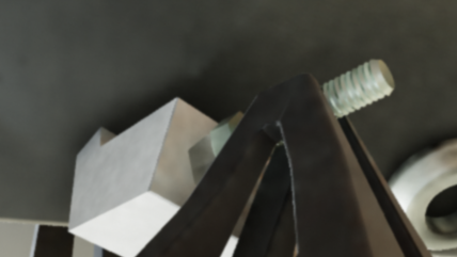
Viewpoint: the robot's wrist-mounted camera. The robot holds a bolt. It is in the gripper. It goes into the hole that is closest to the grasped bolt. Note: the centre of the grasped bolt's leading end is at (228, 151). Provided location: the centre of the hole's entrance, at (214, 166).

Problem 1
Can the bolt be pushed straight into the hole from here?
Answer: Not yet. Tilt the bolt's tail end 14 degrees nearer to the camera, pivoting on its leading end. Move the bolt 2 mm toward the bottom of the picture. Then guide it straight in.
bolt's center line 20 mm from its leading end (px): (296, 118)
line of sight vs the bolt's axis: 59 degrees
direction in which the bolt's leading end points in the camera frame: [-0.79, 0.40, 0.47]
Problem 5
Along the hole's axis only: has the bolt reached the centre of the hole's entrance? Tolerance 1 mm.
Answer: no
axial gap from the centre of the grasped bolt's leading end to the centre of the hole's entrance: 7 mm
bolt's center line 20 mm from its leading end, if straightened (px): (285, 123)
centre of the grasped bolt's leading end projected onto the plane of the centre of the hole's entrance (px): (211, 159)
